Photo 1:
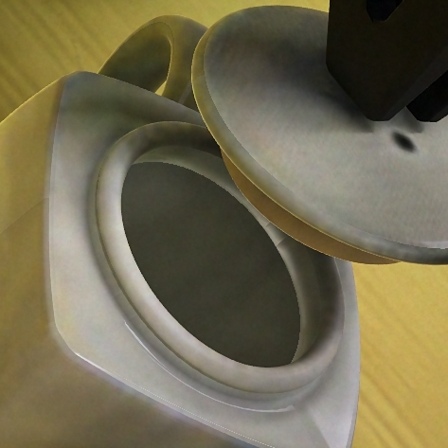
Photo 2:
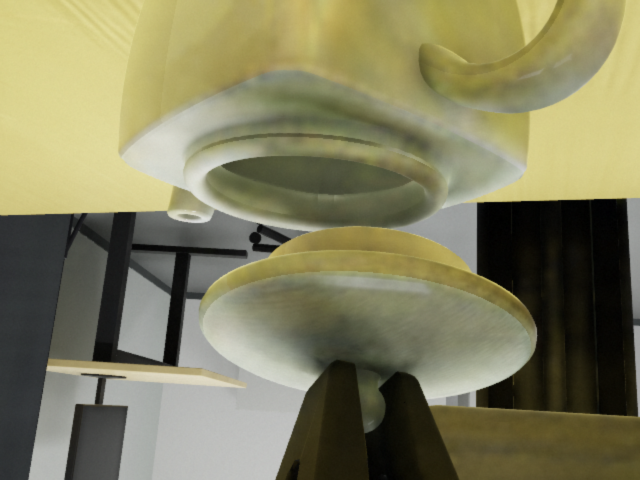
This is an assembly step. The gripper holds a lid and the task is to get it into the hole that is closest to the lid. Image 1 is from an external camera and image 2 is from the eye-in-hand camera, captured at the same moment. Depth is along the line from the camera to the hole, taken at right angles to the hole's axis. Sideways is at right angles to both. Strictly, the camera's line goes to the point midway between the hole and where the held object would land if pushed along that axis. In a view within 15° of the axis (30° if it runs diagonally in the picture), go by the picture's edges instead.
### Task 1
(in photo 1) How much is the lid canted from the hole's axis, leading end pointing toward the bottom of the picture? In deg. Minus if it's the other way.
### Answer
16
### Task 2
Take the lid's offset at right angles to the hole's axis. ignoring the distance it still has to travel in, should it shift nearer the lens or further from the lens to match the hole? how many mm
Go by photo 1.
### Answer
nearer the lens, 10.5 mm
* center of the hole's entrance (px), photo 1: (228, 249)
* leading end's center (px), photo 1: (324, 182)
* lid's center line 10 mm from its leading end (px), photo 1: (353, 136)
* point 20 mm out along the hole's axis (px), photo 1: (310, 185)
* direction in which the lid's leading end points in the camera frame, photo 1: [-0.40, 0.72, 0.56]
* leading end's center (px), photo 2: (367, 280)
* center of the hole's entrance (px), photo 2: (314, 198)
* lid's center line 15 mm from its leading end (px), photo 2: (362, 360)
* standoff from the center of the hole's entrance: 14.8 mm
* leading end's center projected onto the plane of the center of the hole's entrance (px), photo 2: (371, 200)
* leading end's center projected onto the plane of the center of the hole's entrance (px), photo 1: (264, 229)
